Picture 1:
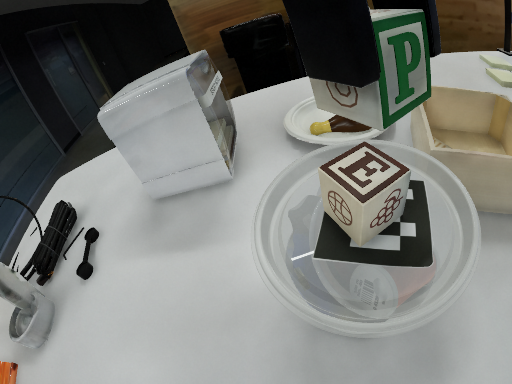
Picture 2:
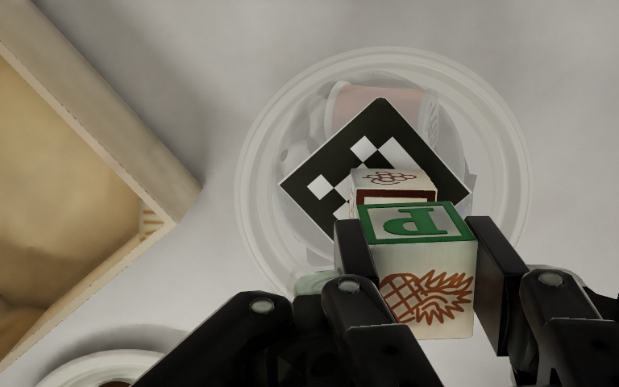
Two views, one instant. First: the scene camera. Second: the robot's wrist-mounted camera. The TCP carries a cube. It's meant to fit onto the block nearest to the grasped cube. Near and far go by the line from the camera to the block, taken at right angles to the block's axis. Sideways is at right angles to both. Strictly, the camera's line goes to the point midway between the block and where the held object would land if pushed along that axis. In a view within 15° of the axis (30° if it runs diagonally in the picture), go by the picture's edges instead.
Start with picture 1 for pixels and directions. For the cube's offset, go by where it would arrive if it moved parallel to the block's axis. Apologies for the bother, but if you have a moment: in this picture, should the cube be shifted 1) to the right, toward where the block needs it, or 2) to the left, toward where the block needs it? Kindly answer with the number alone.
2
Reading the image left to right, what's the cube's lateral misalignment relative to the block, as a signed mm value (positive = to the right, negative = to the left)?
+4.5 mm
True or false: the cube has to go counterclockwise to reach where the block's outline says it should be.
False.
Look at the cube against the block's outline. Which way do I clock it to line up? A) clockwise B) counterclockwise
A
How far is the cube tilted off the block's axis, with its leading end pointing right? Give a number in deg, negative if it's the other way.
4
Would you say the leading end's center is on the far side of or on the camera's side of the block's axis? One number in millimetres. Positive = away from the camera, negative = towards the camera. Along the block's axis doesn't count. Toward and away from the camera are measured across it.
-2.2
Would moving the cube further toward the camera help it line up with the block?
No
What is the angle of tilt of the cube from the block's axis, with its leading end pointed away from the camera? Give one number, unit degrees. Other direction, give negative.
-1
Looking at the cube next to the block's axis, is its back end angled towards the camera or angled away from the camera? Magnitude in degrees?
away, 1°
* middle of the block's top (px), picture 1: [364, 167]
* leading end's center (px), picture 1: [374, 101]
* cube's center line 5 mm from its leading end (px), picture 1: [373, 88]
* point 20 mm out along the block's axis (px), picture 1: [363, 126]
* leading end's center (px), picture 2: [402, 246]
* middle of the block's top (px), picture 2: [394, 227]
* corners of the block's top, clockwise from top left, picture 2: [354, 186], [438, 188], [432, 266], [351, 264]
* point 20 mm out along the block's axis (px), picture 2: [401, 247]
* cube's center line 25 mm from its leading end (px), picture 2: [417, 285]
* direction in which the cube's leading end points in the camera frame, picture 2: [-0.02, -0.34, 0.94]
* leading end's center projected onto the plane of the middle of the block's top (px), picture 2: [390, 214]
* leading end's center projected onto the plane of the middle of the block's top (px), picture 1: [374, 171]
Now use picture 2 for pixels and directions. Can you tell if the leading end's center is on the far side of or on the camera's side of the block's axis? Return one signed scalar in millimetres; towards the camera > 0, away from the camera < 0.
5.0
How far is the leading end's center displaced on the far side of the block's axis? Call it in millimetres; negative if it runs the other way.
-5.0
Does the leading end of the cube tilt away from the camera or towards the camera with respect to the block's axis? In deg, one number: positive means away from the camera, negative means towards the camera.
-4
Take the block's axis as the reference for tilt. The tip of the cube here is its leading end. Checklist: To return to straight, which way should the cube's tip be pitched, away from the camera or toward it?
The tip should be pitched 4° away from the camera.
